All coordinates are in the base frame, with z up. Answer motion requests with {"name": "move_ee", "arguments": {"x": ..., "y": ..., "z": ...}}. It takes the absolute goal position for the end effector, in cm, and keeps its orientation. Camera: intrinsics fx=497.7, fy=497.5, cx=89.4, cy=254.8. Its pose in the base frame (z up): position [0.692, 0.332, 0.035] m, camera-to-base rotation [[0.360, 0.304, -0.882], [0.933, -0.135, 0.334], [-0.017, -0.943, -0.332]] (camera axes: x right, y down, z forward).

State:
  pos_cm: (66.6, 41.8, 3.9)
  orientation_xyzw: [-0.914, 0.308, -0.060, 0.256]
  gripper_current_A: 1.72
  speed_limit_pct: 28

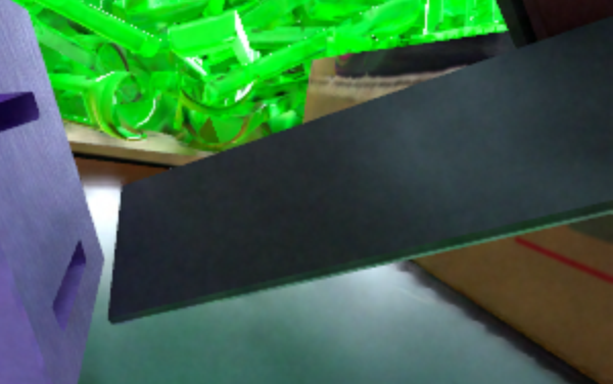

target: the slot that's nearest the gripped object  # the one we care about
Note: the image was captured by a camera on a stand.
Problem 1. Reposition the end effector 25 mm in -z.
{"name": "move_ee", "arguments": {"x": 66.6, "y": 41.8, "z": 1.4}}
